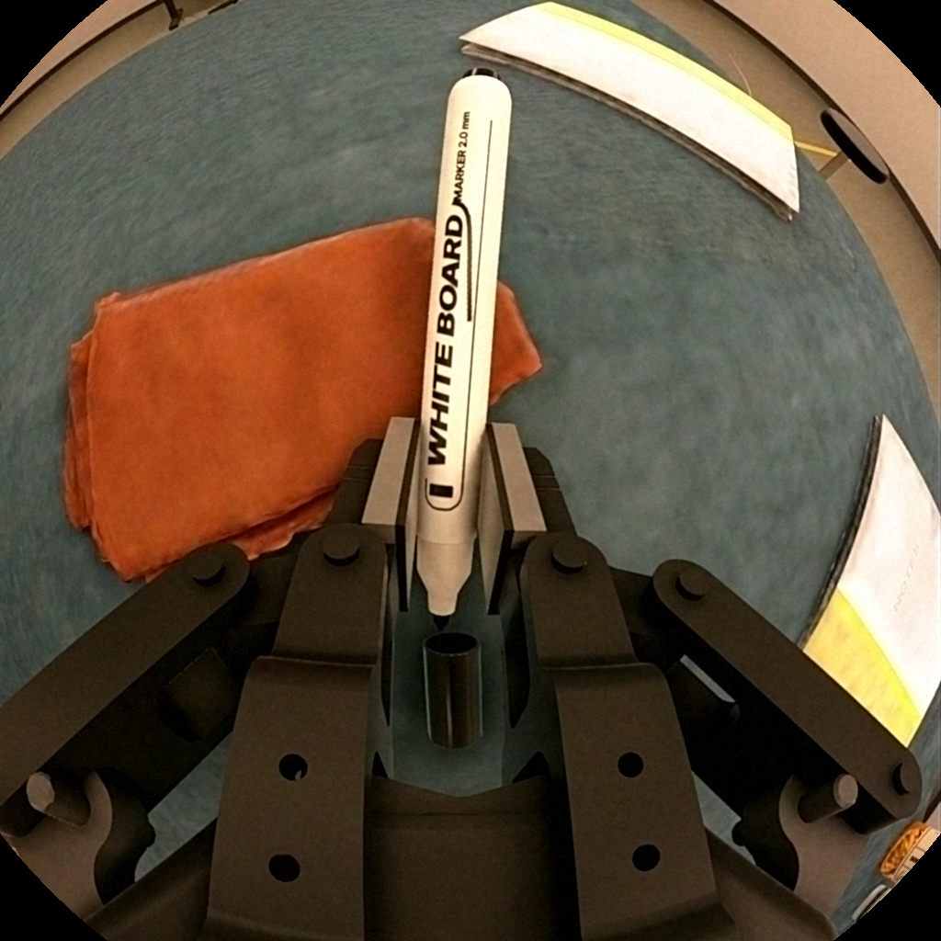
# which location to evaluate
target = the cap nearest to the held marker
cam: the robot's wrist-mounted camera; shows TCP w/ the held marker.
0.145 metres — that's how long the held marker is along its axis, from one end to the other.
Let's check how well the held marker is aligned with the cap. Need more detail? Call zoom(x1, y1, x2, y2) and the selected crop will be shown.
zoom(330, 500, 530, 700)
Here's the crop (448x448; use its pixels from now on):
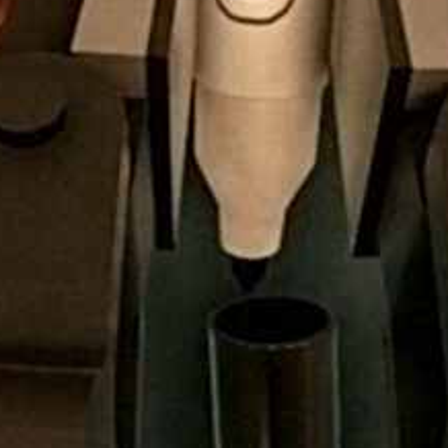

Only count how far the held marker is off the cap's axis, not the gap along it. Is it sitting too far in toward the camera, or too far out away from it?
Too far in toward the camera

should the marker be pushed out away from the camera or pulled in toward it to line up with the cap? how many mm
pushed out away from the camera, 2.1 mm

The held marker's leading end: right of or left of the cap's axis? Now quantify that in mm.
left, 2.6 mm

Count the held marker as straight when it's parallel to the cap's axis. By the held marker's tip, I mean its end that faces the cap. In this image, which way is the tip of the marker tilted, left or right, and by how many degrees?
Left, 4 degrees

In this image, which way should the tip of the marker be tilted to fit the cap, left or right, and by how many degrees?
Right, 4 degrees

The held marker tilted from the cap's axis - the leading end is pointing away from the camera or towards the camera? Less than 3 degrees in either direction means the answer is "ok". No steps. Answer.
away

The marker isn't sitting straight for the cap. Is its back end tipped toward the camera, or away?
Toward

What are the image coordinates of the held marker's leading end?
[248, 287]

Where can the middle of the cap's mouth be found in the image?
[271, 319]

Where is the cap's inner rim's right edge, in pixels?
[327, 316]

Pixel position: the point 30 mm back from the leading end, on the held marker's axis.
[262, 40]

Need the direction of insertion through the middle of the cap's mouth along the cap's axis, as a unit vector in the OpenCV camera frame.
[0.02, 1.00, 0.01]

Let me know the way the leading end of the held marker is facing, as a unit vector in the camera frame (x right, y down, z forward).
[-0.07, 0.98, 0.19]

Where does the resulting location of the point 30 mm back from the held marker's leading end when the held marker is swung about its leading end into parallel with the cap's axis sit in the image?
[240, 29]

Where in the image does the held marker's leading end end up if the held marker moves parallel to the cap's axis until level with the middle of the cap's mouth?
[249, 327]
